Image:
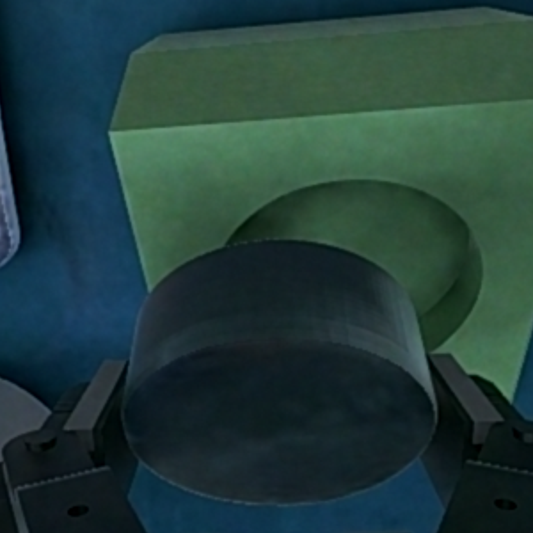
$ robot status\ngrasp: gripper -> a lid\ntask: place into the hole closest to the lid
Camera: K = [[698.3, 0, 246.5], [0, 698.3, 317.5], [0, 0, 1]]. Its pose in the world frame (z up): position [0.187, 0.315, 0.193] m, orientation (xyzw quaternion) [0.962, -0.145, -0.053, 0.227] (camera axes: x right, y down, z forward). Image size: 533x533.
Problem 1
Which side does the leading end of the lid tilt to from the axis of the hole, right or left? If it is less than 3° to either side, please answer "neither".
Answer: neither

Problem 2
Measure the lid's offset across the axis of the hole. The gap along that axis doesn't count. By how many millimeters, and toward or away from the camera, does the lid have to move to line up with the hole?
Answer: 9.4 mm away from the camera.

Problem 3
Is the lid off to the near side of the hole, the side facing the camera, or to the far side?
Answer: near

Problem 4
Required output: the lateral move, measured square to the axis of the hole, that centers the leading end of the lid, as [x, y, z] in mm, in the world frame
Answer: [15.2, -11.9, -2.7]

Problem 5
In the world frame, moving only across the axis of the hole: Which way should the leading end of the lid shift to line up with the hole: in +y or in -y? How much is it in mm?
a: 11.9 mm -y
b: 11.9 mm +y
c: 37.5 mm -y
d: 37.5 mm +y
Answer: a

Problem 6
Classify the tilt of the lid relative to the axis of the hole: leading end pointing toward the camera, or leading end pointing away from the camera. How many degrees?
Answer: Toward, 4°

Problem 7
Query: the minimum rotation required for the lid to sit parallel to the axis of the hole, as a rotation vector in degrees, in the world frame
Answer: [-4, 1, 0]

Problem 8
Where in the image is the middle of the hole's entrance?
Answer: (345, 292)

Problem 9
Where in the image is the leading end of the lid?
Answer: (276, 341)

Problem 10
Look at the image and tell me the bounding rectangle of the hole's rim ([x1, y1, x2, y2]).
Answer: [212, 179, 482, 379]

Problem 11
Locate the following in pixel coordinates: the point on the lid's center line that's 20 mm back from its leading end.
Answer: (278, 418)

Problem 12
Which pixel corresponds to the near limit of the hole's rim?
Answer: (340, 179)

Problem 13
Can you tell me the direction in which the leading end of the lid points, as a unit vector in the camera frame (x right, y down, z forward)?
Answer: [0.00, -0.75, 0.66]

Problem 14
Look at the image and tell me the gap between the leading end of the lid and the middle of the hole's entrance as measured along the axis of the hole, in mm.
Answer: 23.6 mm

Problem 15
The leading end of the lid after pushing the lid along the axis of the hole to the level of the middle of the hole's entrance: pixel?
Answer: (273, 271)

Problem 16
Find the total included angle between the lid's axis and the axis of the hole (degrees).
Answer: 4°
